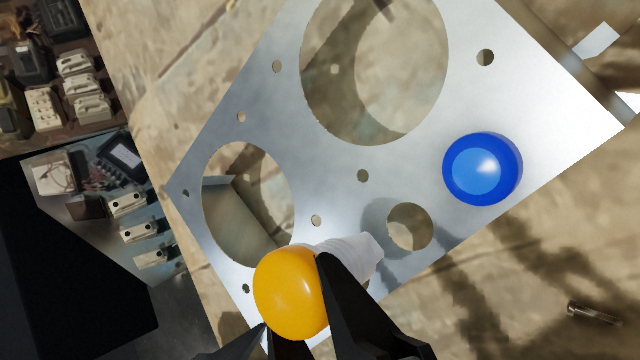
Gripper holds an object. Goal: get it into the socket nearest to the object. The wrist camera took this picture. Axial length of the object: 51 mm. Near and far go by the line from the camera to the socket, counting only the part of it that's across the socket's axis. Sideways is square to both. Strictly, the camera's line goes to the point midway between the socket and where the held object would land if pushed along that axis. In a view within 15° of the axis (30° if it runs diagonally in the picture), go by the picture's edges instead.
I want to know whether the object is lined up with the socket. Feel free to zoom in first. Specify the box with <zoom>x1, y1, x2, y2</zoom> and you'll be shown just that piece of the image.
<zoom>250, 140, 460, 350</zoom>
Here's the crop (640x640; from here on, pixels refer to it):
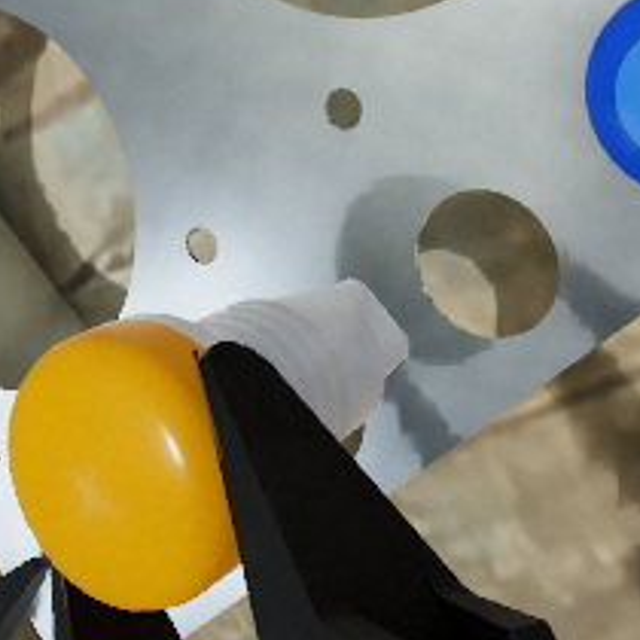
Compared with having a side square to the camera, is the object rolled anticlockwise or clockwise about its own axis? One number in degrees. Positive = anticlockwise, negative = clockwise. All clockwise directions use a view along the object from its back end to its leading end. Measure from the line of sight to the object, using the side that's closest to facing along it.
10.9
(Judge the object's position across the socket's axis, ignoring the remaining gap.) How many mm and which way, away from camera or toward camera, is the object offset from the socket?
5.0 mm away from the camera.
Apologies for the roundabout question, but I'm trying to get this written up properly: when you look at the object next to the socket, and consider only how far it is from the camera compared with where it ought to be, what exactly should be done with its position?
Move it closer to the camera
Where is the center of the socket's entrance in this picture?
x=485, y=264
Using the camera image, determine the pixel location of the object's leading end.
x=356, y=340
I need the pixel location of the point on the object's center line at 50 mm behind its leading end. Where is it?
x=92, y=486
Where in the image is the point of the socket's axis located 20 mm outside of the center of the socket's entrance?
x=423, y=302
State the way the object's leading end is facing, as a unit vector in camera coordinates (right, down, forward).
[0.58, -0.14, 0.80]
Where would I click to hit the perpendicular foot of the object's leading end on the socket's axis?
x=386, y=324
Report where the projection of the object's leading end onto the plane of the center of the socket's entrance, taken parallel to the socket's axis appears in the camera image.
x=457, y=279
